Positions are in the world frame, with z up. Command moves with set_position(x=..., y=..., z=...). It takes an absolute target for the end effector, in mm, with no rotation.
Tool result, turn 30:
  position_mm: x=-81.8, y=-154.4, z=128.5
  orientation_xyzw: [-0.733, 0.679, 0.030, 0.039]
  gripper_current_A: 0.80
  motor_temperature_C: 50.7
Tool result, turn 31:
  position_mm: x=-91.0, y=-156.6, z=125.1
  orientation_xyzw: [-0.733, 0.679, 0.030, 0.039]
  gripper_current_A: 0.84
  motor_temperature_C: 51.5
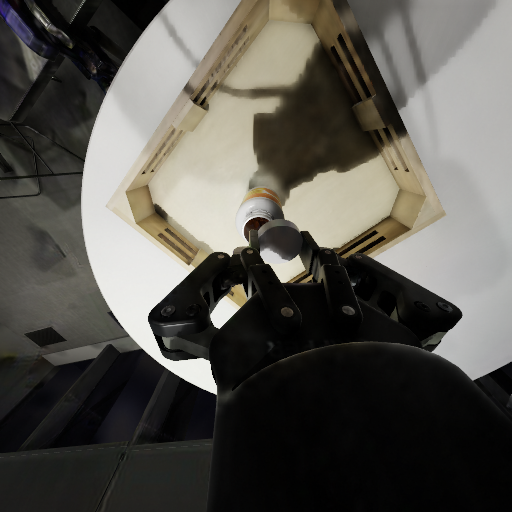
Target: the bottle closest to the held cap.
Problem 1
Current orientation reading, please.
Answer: [-0.733, 0.679, 0.030, 0.039]
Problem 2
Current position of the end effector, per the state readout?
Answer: x=-91.0, y=-156.6, z=125.1
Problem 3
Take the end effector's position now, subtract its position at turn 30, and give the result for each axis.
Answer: x=-9.2, y=-2.2, z=-3.4
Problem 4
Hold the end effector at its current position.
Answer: set_position(x=-91.0, y=-156.6, z=125.1)
